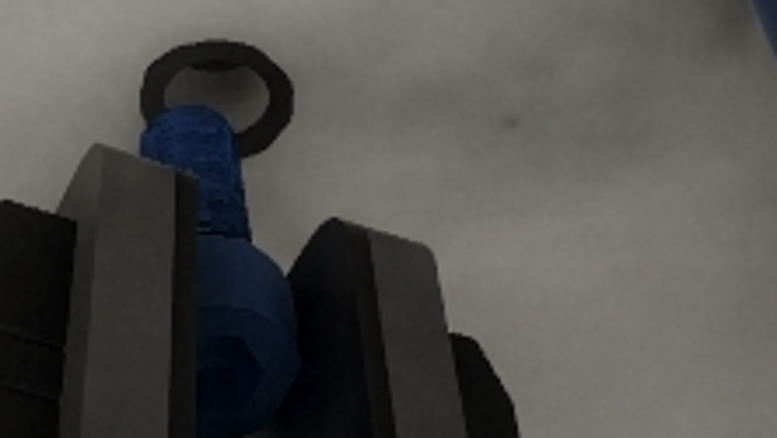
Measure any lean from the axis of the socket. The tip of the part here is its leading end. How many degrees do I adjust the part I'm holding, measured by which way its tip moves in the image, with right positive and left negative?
3°

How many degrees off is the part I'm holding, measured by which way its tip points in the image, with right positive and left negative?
-3°

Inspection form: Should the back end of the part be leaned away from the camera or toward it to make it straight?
The back end should be leaned 5° away from the camera.

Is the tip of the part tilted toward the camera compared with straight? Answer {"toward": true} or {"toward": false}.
{"toward": false}

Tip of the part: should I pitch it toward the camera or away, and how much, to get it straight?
Toward, 5°

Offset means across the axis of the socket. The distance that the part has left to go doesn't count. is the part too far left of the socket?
yes

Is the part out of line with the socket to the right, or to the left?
left

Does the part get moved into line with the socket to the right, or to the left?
right
